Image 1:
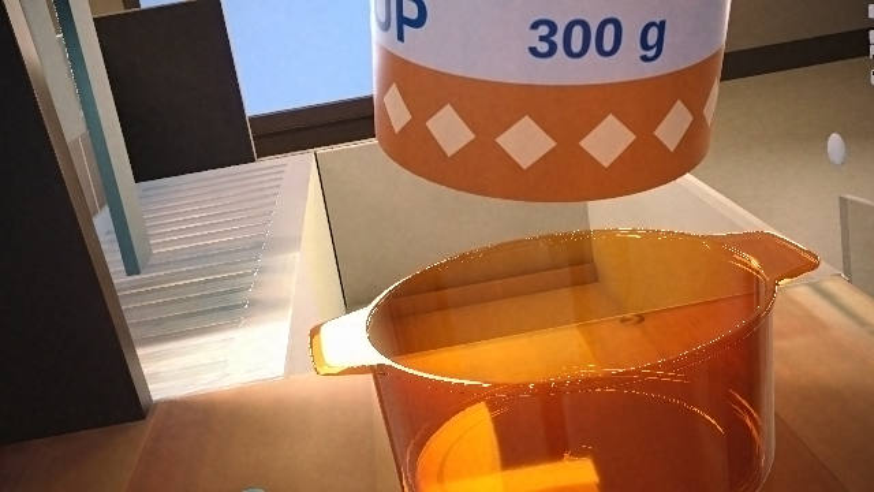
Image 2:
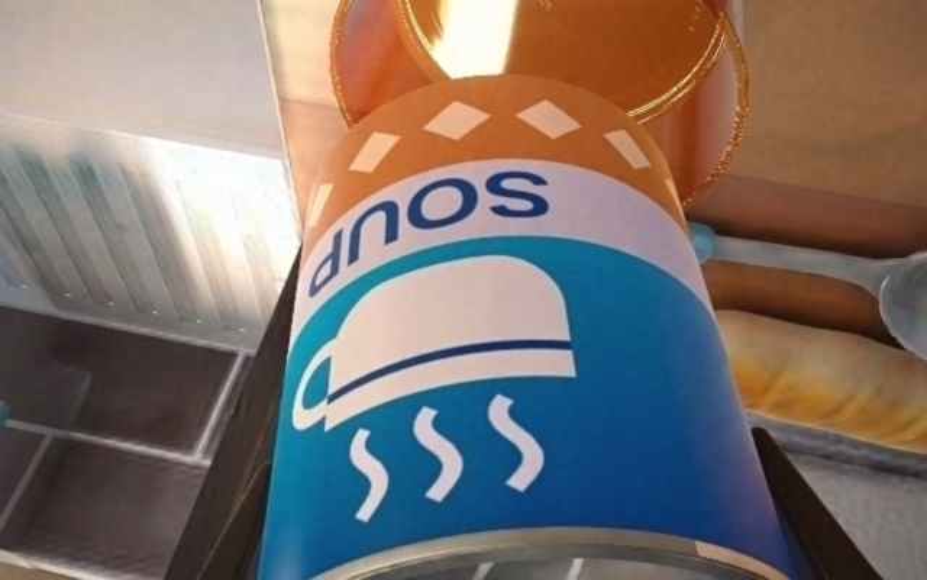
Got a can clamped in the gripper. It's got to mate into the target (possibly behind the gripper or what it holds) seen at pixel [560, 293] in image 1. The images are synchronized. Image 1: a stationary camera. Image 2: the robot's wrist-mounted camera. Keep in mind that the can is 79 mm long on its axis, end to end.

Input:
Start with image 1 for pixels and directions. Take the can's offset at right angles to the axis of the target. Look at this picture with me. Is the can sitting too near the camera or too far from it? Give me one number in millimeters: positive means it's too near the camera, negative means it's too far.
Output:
-1.1 mm

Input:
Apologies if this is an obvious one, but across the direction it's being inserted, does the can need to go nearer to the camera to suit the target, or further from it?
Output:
nearer

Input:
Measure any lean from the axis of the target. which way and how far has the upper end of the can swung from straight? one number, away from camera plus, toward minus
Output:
-13°

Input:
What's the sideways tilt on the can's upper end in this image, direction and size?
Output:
Right, 9°
